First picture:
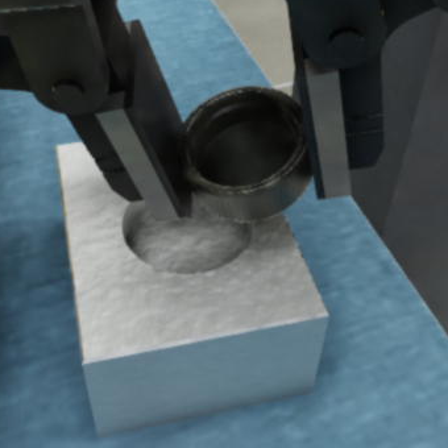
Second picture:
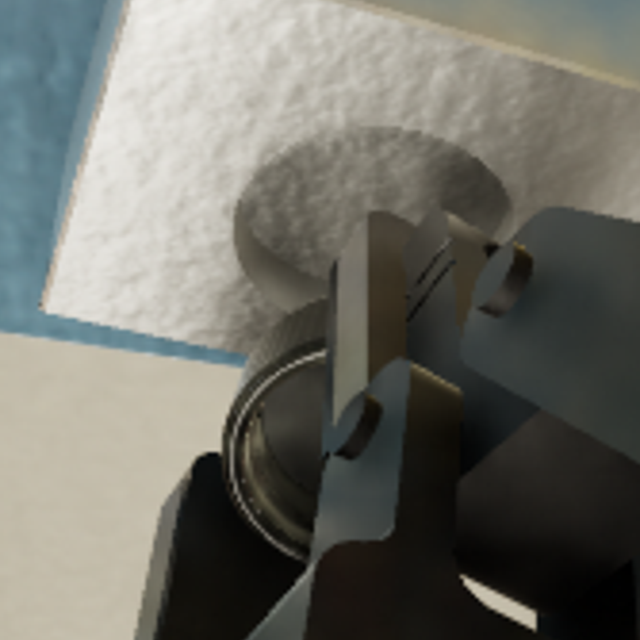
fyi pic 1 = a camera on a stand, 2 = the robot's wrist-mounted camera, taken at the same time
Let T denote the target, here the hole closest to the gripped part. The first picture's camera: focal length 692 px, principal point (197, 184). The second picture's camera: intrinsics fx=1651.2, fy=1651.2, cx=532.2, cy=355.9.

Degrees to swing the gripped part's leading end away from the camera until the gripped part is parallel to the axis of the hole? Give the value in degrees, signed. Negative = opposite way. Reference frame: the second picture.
-19

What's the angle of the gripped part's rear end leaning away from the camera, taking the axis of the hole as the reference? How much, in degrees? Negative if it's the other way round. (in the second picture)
-19

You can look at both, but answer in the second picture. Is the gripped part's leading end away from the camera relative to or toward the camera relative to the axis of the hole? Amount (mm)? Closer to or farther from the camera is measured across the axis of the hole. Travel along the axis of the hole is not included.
away, 15.6 mm

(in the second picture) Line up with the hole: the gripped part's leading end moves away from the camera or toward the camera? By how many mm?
toward, 15.6 mm

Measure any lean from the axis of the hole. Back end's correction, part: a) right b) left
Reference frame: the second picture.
a
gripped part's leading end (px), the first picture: (252, 170)
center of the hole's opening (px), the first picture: (187, 222)
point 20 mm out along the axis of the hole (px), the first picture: (186, 152)
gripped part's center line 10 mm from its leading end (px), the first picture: (243, 142)
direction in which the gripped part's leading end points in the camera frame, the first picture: [0.25, 0.54, 0.81]
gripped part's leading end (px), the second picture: (369, 402)
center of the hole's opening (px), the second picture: (375, 236)
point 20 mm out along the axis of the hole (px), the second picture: (378, 385)
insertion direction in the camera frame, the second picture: [-0.07, -0.73, 0.68]
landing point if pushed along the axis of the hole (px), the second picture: (368, 344)
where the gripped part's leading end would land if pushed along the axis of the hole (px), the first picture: (250, 197)

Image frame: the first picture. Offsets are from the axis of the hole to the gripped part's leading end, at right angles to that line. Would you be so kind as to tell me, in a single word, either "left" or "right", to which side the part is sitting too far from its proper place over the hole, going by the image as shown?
right

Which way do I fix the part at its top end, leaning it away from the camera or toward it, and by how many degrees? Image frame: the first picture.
Away from the camera, 13°

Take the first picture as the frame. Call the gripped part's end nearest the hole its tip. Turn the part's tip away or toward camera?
toward
